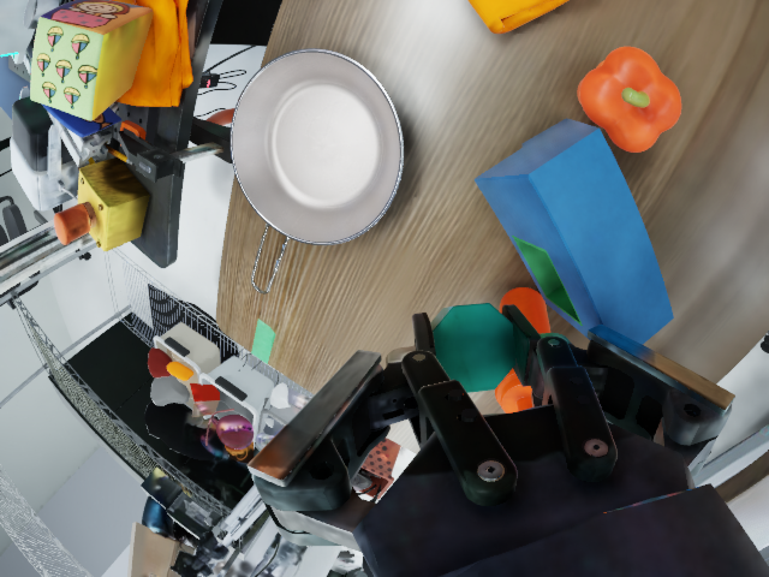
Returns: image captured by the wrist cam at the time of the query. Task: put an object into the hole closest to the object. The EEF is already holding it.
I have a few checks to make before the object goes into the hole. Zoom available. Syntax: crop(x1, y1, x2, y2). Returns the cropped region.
crop(370, 170, 620, 420)
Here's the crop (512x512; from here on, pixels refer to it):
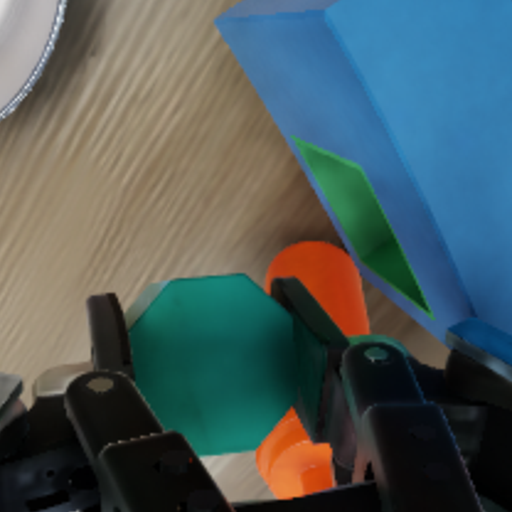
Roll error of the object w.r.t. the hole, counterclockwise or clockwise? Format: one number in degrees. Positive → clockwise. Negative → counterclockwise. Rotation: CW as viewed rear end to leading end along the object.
-16
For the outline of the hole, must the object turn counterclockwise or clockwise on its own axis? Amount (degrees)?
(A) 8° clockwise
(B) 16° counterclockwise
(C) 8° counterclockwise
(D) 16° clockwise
D
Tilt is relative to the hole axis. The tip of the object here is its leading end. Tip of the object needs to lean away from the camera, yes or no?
No
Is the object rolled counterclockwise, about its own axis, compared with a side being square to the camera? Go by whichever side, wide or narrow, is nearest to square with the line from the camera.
No
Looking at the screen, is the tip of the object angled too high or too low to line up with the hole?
Too high
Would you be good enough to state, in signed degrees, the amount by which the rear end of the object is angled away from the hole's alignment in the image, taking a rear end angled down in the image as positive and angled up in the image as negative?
+18°
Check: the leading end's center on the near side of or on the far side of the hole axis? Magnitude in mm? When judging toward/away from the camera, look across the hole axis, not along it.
Unclear from this view: probably between 9.0 mm to the near side and 3.0 mm to the far side. A closer look or another angle would help.
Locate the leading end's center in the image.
[248, 297]
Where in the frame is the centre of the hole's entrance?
[361, 222]
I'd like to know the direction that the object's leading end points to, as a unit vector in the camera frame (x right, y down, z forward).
[0.65, -0.76, 0.03]
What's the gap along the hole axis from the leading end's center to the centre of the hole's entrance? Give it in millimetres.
32.8 mm
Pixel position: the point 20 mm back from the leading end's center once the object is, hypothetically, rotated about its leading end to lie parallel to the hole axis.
[177, 343]
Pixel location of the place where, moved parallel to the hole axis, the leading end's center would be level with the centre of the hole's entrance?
[362, 219]
